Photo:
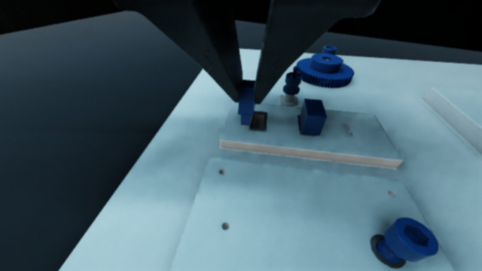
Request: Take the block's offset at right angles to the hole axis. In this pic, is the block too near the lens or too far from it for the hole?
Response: Too near
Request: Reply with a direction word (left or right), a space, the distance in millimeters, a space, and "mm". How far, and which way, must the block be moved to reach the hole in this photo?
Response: right 8.4 mm
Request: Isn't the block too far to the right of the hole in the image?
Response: No
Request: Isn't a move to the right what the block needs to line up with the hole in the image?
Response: Yes
